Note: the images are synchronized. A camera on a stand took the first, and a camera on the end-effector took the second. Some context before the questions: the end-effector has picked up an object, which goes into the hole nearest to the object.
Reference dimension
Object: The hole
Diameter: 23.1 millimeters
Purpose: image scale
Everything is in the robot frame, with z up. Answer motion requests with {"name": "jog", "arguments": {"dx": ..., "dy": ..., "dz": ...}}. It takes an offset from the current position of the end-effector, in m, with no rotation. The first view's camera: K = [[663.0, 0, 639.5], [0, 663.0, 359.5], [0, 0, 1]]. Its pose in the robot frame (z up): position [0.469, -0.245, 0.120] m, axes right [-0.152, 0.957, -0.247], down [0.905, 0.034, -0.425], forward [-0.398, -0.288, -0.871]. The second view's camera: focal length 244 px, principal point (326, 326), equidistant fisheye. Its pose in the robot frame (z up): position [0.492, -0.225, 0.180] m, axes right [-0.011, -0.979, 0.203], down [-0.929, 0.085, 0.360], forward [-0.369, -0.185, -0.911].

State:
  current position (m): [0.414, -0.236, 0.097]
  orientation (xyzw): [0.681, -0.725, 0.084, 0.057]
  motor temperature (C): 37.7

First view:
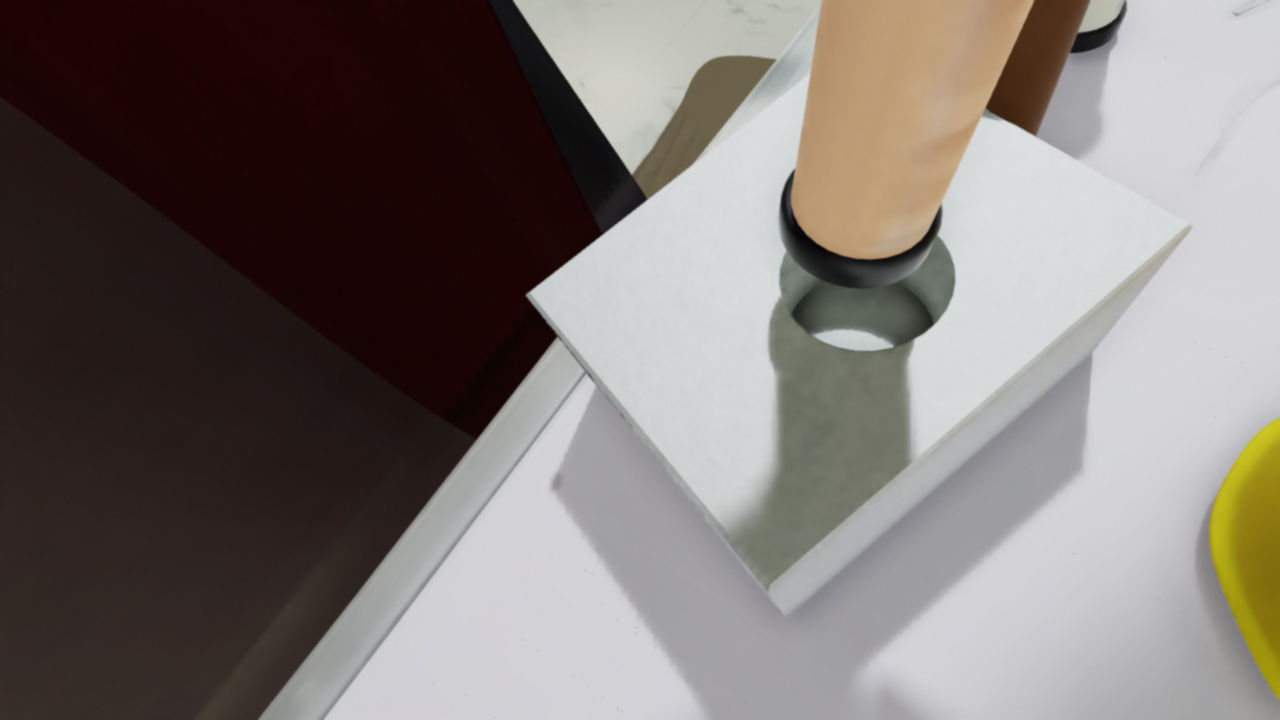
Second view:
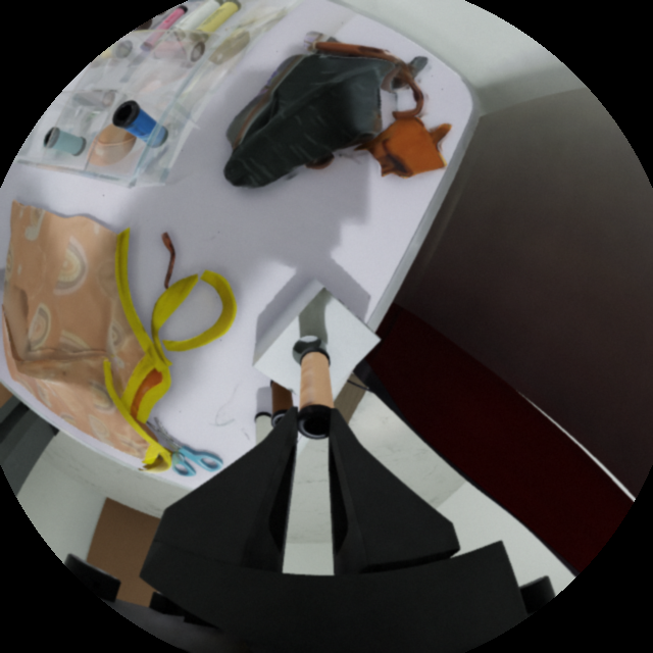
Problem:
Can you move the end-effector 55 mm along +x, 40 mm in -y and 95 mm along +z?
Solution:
{"name": "jog", "arguments": {"dx": 0.055, "dy": -0.040, "dz": 0.095}}

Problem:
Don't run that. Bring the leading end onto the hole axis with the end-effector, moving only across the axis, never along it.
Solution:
{"name": "jog", "arguments": {"dx": 0.000, "dy": 0.002, "dz": 0.000}}
